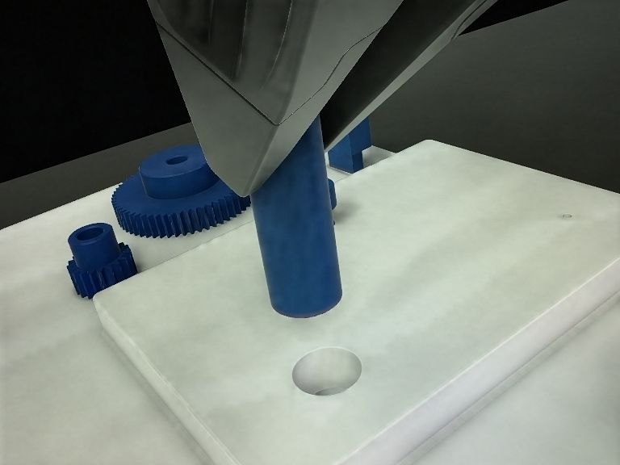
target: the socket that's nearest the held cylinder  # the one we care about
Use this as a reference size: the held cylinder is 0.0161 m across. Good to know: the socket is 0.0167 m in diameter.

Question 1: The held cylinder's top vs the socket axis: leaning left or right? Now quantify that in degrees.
Right, 1.0°
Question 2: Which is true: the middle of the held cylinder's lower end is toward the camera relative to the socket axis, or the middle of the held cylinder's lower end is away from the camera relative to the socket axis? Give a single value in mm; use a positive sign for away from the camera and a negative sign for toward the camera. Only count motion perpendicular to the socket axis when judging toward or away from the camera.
-1
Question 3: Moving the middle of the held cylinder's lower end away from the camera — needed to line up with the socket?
Yes
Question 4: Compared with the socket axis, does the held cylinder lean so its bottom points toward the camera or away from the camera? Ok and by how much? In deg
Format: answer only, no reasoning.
Toward, 1.0°
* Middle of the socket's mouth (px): (326, 369)
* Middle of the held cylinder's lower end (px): (306, 297)
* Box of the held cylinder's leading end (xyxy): [271, 278, 342, 319]
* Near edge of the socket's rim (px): (331, 394)
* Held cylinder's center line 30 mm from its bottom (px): (286, 174)
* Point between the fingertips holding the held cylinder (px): (266, 167)
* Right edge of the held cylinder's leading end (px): (342, 291)
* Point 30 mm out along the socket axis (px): (308, 266)
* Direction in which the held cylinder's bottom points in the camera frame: [0.13, 0.87, 0.47]
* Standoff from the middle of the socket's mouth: 23 mm
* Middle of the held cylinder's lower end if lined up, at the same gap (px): (313, 293)
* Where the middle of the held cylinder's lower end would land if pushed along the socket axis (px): (320, 373)
